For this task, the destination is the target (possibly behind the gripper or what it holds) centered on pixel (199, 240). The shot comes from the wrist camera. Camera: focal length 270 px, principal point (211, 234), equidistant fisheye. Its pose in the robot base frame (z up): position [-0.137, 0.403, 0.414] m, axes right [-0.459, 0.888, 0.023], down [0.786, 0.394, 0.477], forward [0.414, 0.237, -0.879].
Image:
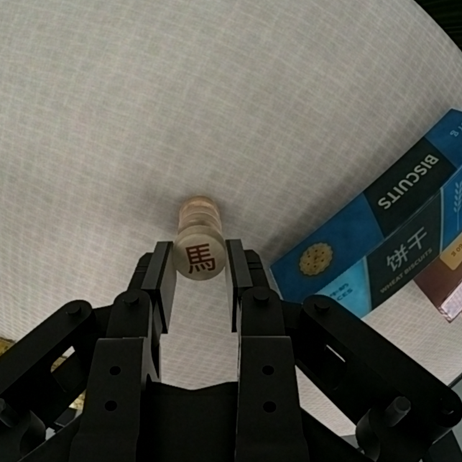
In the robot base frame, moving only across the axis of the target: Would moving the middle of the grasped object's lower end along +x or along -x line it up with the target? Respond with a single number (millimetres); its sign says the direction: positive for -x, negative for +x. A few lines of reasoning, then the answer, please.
Move right ≈ -0.4 mm, along [-0.42, 0.91, 0.00]
Move to the far side ≈ 5.7 mm, along [0.91, 0.42, 0.00]
x: -0.4 × -0.42 + 5.7 × 0.91 = 5.4 mm
So: -5.4
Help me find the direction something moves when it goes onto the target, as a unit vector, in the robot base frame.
[0.00, 0.00, -1.00]
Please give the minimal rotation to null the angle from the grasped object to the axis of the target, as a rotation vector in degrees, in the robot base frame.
[-1, 2, 0]
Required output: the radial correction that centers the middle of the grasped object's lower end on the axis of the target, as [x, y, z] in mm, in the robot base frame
[5.4, 2.0, 0.0]
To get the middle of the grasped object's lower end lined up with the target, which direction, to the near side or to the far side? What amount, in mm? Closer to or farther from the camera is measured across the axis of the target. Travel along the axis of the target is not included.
5.7 mm to the far side
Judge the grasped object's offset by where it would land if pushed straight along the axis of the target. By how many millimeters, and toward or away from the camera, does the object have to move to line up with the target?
5.7 mm away from the camera.
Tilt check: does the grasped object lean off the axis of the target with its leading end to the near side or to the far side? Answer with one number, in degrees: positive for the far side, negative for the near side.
2
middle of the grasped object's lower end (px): (199, 247)
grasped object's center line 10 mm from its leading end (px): (199, 258)
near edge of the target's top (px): (199, 219)
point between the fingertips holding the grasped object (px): (199, 266)
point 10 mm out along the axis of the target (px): (199, 249)
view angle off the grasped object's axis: 29°
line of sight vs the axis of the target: 30°
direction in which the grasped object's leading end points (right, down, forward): [-0.02, -0.44, 0.90]
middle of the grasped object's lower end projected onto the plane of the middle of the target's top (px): (200, 230)
